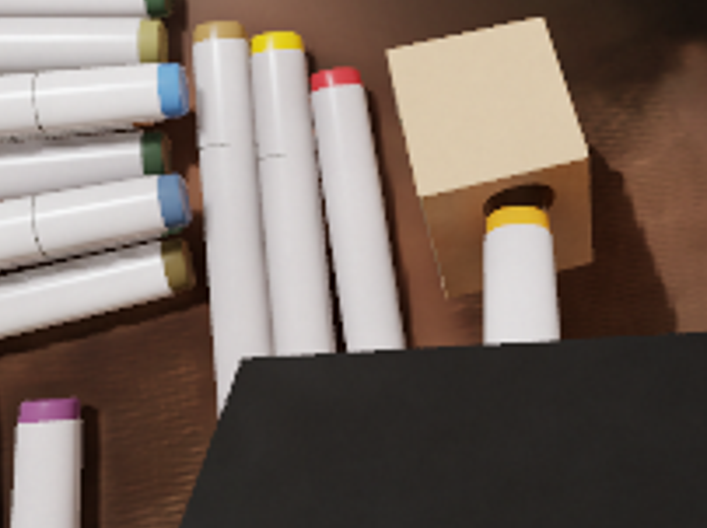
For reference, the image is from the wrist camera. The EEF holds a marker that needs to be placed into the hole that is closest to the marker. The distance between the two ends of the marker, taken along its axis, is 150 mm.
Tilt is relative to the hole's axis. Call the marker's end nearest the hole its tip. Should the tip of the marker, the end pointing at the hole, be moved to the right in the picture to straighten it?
No

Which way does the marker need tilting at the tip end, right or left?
Left

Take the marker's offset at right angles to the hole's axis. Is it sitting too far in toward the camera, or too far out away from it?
Too far out away from it

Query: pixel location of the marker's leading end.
(517, 219)

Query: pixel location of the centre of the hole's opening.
(519, 203)

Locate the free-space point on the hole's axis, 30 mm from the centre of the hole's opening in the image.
(551, 317)

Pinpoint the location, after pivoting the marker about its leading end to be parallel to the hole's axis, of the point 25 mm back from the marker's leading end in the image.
(543, 313)

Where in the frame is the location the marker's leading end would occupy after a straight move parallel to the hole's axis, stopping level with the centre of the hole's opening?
(515, 213)

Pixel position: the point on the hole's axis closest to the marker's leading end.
(521, 210)
